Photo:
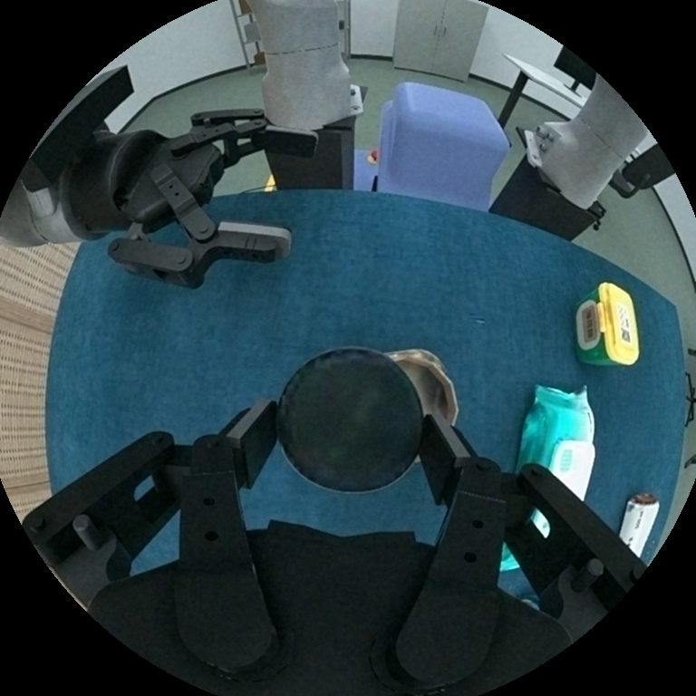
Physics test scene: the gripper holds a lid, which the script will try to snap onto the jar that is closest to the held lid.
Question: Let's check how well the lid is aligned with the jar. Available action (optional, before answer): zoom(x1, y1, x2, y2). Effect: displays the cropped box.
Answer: zoom(200, 270, 520, 590)
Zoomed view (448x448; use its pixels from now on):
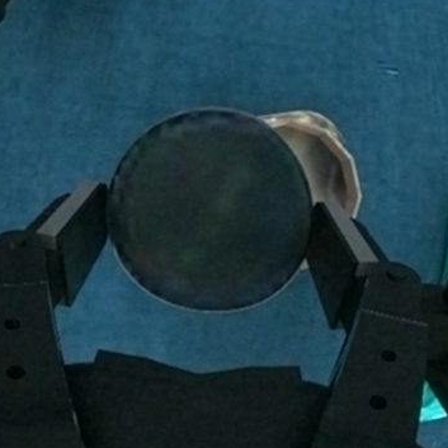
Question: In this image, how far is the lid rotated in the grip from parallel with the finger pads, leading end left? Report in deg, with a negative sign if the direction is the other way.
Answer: 0
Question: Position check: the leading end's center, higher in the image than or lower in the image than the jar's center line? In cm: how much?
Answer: Lower, 0.2 cm
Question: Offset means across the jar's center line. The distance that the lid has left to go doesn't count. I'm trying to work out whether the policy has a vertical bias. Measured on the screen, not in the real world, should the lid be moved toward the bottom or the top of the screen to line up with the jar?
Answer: Top
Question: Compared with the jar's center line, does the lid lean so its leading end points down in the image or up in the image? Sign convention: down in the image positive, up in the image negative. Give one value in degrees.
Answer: -16
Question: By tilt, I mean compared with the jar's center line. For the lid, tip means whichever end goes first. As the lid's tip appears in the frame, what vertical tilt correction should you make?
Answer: Tip tilted down
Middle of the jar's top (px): (288, 196)
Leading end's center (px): (212, 208)
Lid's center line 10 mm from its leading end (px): (211, 219)
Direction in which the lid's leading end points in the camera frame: [0.03, -0.09, 1.00]
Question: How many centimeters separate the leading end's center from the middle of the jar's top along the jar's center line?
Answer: Can't tell exactly from nearly end-on: probably 0.6 to 2.1 cm. A side view would settle it.
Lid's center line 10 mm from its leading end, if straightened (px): (212, 210)
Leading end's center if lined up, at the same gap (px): (297, 199)
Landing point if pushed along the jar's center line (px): (211, 204)
